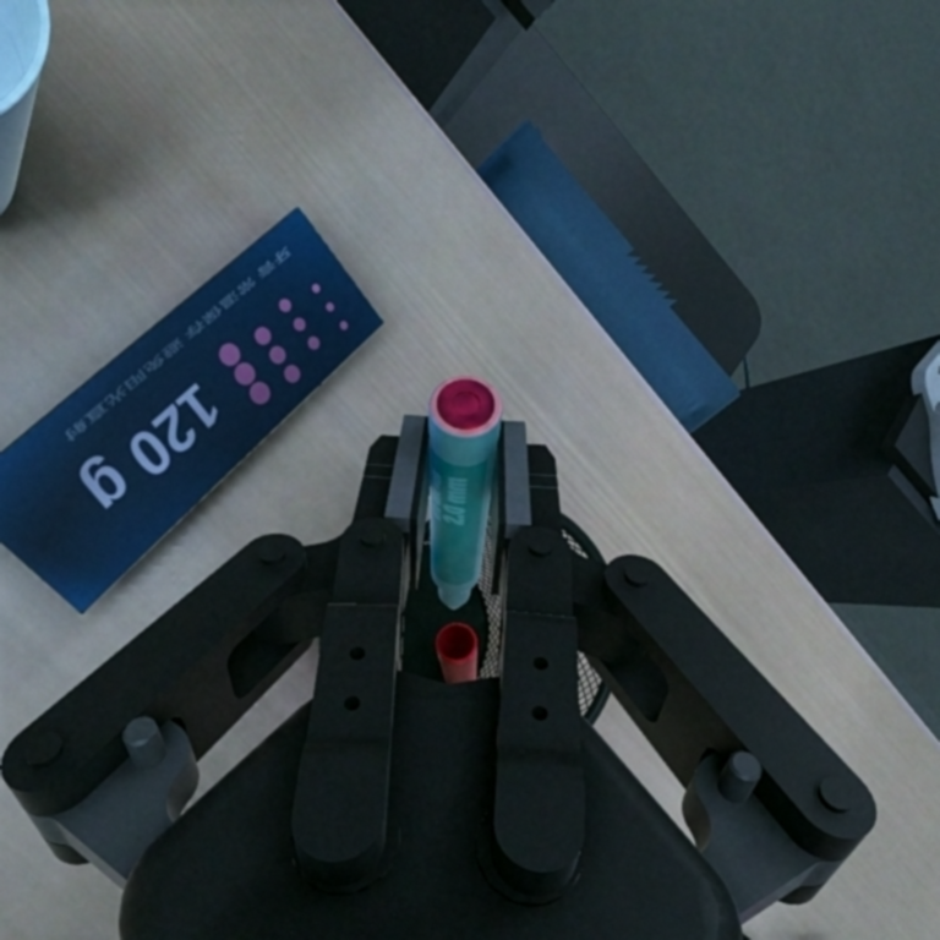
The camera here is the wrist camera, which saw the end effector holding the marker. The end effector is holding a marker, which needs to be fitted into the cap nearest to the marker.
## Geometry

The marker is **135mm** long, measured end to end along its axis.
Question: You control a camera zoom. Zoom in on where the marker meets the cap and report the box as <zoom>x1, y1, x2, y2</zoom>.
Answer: <zoom>390, 570, 540, 720</zoom>
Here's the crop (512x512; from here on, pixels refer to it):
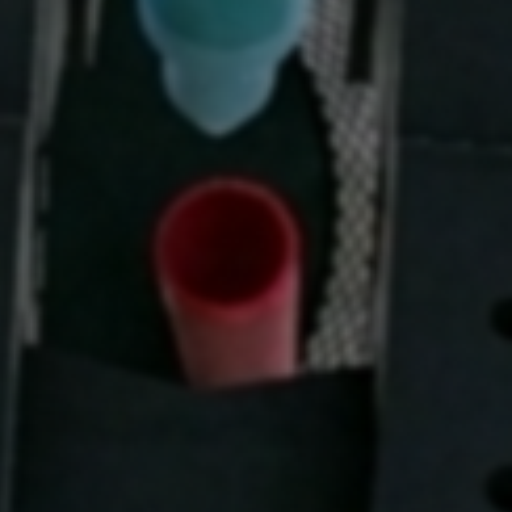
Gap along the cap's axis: 31.1 mm
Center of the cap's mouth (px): (226, 246)
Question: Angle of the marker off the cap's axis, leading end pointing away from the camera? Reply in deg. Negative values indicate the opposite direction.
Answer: 5
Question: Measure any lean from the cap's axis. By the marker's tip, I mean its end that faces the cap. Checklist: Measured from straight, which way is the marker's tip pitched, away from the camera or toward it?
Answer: The tip is pitched 5° away from the camera.
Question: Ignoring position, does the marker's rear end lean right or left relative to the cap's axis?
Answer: Right
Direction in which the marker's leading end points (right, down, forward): [-0.04, 0.48, 0.88]
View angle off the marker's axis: 19 degrees
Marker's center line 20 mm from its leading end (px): (220, 56)
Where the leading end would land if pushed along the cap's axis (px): (228, 226)
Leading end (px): (216, 120)
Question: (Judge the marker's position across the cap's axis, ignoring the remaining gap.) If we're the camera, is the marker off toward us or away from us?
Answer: away from us
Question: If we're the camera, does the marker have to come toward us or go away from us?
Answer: toward us
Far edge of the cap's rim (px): (219, 190)
